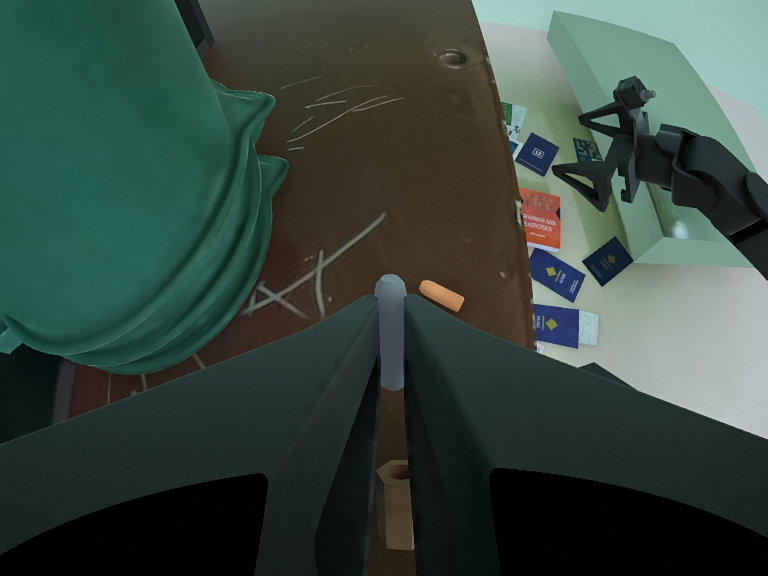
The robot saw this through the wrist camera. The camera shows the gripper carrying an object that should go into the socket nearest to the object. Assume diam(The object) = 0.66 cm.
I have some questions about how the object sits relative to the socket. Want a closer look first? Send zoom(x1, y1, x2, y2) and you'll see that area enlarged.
zoom(260, 240, 570, 550)
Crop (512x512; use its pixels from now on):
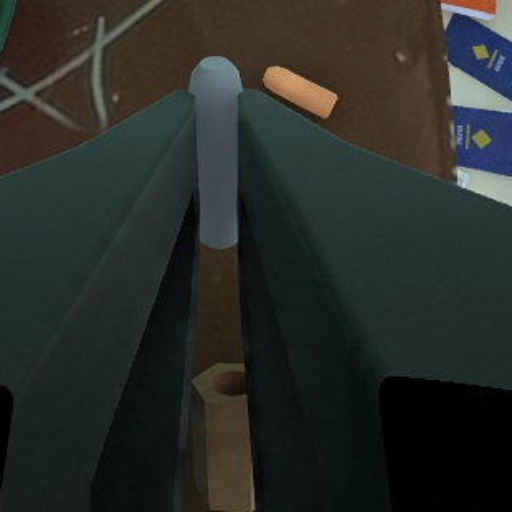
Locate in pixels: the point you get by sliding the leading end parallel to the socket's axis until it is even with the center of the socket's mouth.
(223,384)
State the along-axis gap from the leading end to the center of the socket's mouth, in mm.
26.1
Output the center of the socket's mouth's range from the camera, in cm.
10.1 cm
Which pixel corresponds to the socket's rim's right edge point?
(256,382)
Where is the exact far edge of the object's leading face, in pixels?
(219,220)
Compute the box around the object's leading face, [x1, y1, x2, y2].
[196, 220, 242, 251]
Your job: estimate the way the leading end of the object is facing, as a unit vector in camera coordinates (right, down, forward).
[0.04, 0.88, 0.47]
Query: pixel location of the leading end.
(219,235)
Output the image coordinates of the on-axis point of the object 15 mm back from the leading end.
(217,151)
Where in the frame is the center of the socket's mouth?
(233,383)
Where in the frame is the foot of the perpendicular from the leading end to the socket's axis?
(230,234)
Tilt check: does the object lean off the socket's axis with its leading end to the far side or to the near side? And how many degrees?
23° to the far side
